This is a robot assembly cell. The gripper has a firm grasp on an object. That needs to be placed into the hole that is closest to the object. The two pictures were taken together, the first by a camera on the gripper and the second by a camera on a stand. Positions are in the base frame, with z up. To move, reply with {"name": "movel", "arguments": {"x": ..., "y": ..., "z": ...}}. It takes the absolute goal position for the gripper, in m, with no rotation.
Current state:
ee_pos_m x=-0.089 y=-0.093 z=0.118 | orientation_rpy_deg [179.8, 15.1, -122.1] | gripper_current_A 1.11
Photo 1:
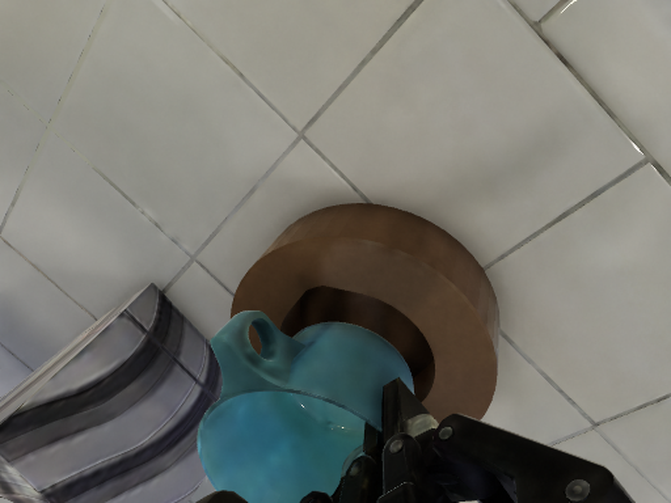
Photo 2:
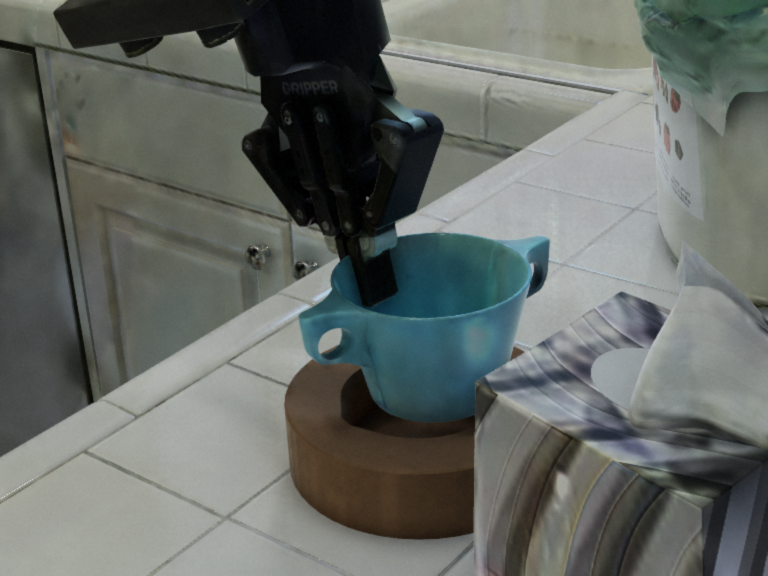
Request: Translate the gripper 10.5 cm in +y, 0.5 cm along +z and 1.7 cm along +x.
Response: {"name": "movel", "arguments": {"x": -0.072, "y": 0.012, "z": 0.123}}
